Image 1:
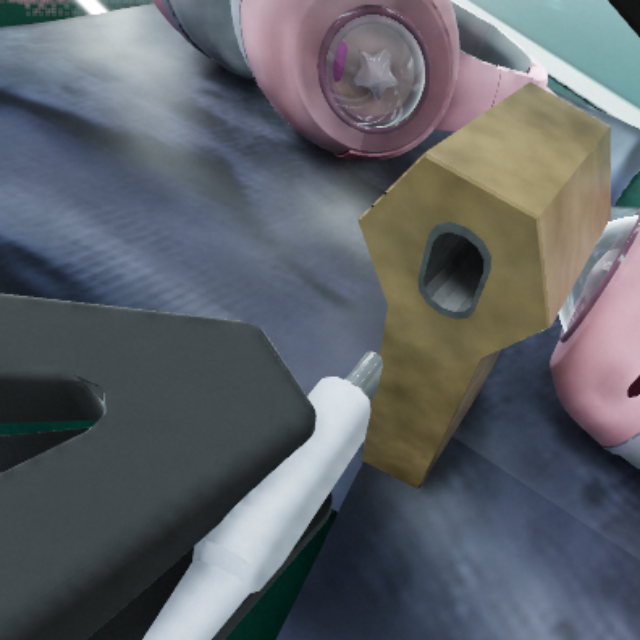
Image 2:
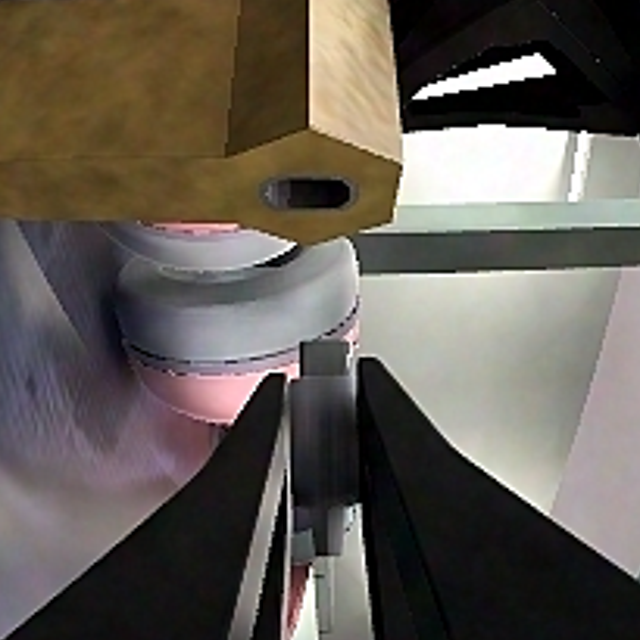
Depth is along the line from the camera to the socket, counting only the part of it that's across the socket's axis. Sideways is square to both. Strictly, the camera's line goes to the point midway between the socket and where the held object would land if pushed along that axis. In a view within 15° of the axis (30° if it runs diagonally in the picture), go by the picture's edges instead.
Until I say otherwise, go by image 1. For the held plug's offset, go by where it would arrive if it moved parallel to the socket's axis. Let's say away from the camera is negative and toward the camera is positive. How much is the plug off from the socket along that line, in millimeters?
+3.1 mm
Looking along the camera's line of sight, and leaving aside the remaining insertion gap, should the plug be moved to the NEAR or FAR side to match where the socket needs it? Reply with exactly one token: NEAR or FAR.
FAR
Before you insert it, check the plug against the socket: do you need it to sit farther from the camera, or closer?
Farther
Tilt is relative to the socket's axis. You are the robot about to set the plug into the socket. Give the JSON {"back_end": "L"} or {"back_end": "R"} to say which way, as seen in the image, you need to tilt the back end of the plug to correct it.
{"back_end": "L"}
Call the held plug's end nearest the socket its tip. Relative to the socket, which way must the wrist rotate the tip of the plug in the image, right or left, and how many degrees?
Right, 3.9 degrees
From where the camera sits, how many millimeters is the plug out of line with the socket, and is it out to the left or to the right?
0.8 mm, to the right
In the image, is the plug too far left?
No
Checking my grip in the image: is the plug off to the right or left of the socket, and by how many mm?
Right, 0.8 mm
